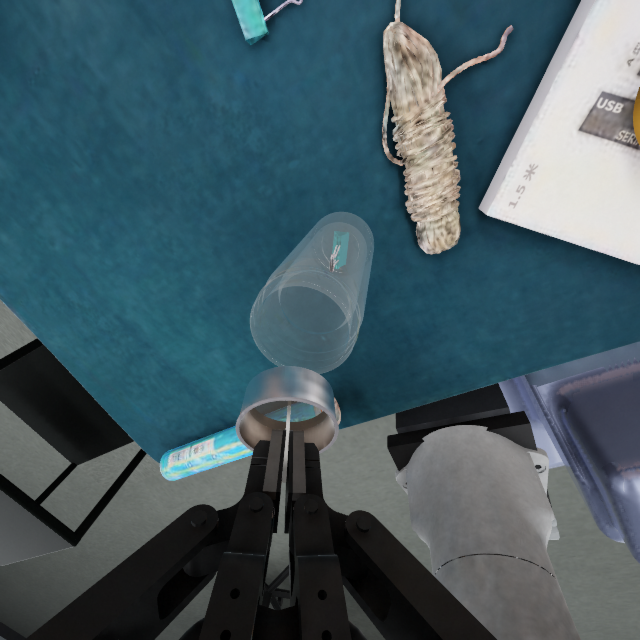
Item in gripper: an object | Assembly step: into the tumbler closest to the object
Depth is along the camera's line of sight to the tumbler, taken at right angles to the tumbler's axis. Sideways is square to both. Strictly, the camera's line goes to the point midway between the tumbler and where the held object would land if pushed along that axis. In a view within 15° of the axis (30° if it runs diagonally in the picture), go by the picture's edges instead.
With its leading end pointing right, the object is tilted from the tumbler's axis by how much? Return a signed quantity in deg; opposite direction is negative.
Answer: -14

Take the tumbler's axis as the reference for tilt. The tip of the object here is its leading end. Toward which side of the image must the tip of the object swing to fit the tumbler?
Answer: Right

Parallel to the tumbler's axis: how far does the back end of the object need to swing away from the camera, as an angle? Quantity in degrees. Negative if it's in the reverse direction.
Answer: -5

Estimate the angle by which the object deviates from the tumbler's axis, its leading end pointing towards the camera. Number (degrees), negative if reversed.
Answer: 5

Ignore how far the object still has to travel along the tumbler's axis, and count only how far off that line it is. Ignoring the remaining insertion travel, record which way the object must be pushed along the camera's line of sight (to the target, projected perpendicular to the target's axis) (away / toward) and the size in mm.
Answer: Toward, 26.6 mm

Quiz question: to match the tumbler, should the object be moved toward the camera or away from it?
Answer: Toward it
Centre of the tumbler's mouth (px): (301, 331)
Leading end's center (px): (289, 397)
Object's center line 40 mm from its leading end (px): (285, 467)
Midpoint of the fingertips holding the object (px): (286, 455)
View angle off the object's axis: 50°
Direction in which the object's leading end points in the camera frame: [-0.02, -0.60, 0.80]
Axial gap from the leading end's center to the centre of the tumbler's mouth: 23.8 mm
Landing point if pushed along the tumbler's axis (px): (300, 371)
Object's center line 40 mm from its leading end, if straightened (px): (266, 457)
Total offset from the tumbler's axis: 28.0 mm
